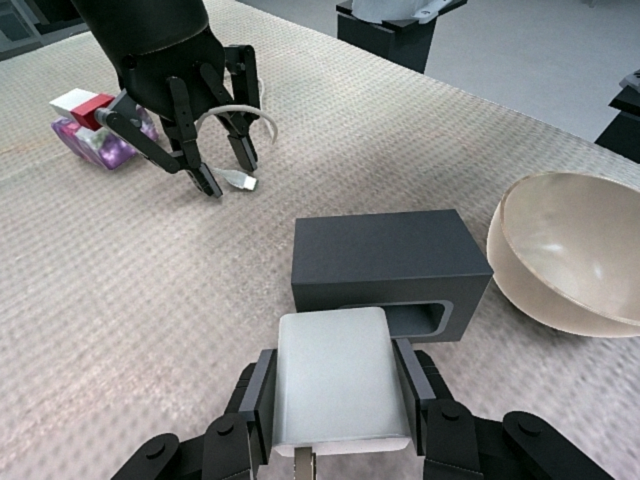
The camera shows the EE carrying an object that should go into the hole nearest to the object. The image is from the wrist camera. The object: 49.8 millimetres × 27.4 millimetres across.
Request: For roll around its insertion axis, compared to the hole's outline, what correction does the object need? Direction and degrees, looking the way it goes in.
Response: Clockwise 1.9°
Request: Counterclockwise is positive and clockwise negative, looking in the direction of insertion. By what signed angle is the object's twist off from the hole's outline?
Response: +1.9°
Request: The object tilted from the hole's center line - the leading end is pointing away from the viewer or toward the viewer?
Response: Toward
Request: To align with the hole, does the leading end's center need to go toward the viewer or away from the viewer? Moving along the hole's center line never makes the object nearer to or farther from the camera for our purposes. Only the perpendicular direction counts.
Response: Away
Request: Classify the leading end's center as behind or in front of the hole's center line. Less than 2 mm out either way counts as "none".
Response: In front
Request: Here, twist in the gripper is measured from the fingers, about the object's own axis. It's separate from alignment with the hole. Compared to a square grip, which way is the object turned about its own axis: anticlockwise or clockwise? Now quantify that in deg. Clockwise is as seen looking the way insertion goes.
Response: 0.6 deg clockwise
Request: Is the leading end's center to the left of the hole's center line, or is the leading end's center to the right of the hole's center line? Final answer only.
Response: Left
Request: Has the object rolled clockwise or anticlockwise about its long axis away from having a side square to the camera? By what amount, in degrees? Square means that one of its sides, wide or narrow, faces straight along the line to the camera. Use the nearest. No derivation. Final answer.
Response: 1.5 deg anticlockwise
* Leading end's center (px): (332, 323)
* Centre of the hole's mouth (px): (391, 321)
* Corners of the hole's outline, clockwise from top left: (342, 307), (447, 302), (435, 333), (342, 338)
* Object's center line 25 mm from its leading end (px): (336, 376)
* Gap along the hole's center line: 4.5 mm
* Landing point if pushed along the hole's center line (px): (332, 315)
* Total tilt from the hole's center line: 4.6 deg
